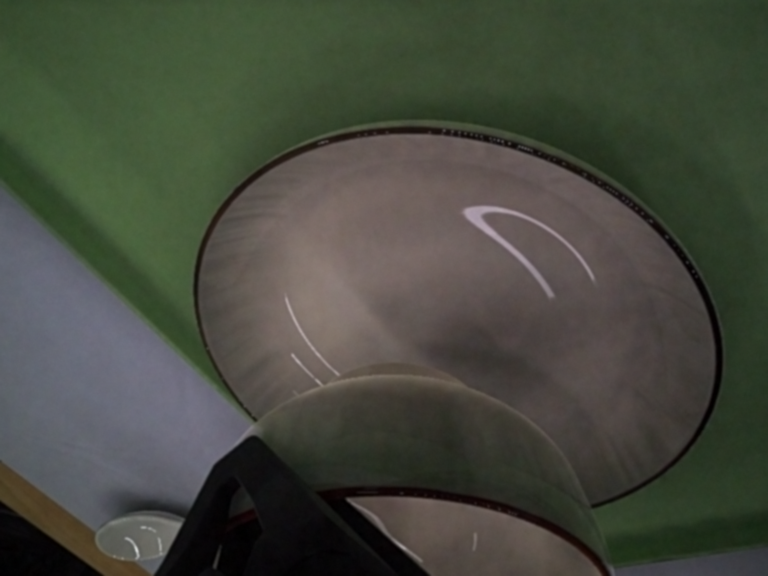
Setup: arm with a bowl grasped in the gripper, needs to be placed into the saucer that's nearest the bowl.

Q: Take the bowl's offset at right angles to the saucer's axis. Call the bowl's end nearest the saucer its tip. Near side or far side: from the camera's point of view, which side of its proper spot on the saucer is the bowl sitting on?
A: Far side

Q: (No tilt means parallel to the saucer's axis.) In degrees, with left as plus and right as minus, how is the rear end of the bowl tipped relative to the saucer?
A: -10°

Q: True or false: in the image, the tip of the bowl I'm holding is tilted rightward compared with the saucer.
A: False

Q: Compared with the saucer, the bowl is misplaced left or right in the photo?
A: Left

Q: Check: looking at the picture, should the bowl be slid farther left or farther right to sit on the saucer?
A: Farther right
